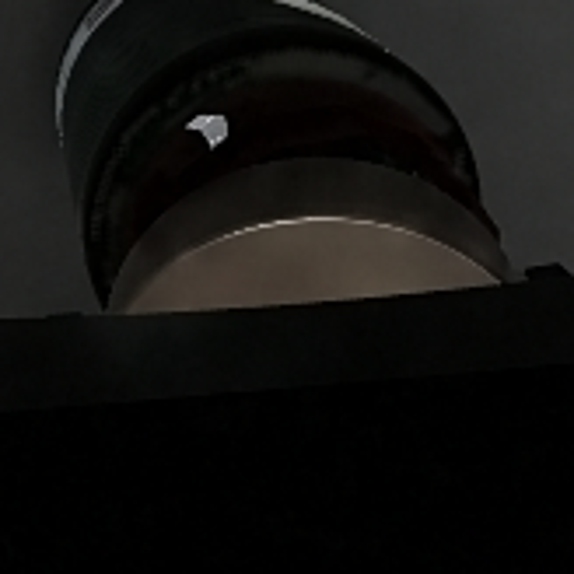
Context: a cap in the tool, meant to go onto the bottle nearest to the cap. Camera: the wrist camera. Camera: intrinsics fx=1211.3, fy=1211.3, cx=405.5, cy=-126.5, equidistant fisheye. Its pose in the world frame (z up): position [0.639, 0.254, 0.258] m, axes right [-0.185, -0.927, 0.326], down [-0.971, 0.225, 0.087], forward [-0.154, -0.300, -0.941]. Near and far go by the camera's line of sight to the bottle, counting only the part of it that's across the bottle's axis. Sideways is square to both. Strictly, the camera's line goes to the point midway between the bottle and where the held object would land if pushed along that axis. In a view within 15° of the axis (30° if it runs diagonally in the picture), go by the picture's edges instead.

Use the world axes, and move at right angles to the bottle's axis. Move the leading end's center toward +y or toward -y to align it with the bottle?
-y
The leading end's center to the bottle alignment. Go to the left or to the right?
right
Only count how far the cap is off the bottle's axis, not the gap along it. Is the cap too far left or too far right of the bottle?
left
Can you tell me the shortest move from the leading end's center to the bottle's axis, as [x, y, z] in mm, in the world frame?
[1.3, -5.7, 0.0]
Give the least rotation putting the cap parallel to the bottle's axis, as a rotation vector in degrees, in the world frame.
[13, 0, 0]
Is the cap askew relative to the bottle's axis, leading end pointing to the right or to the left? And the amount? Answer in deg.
right, 12°
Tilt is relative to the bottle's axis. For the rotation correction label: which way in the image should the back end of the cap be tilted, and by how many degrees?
Right, 12°
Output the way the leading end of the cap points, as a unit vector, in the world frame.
[0.00, -0.22, -0.98]
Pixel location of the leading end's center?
[316, 350]
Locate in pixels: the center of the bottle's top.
[339, 304]
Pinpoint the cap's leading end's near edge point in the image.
[212, 179]
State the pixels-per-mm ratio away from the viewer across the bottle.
6.4
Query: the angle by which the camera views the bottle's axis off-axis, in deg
30°
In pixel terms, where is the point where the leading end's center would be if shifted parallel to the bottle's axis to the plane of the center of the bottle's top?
[301, 325]
